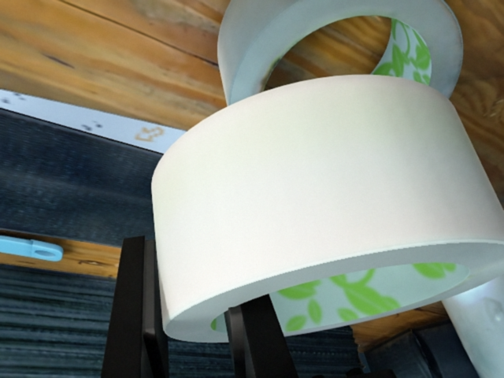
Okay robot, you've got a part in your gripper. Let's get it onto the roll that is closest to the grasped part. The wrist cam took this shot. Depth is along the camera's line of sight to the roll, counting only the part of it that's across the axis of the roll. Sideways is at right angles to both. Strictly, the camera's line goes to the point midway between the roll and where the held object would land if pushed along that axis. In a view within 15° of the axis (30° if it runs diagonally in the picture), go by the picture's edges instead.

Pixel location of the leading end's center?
(303, 176)
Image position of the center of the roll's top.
(346, 98)
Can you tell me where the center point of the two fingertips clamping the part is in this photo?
(189, 265)
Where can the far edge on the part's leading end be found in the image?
(334, 221)
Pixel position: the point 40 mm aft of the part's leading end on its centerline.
(331, 288)
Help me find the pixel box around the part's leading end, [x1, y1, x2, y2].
[151, 72, 458, 234]
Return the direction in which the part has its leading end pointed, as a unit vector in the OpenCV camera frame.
[-0.17, -0.88, 0.44]
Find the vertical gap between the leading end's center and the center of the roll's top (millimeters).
48.6 mm
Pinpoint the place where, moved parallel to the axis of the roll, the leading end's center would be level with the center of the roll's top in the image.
(275, 94)
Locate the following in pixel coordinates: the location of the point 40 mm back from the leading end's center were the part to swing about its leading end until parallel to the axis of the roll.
(337, 275)
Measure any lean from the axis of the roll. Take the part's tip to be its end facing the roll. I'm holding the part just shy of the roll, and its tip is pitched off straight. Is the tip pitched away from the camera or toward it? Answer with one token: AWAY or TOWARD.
TOWARD
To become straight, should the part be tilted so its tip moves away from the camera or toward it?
It should be tilted so its tip moves away from the camera.
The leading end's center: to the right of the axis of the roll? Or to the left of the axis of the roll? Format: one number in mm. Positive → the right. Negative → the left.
-27.0
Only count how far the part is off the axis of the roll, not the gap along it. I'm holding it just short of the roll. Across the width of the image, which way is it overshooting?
To the left.
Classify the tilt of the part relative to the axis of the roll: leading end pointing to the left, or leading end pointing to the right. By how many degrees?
right, 6°
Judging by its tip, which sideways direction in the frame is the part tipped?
Right
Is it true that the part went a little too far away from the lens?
No
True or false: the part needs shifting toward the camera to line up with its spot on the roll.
False
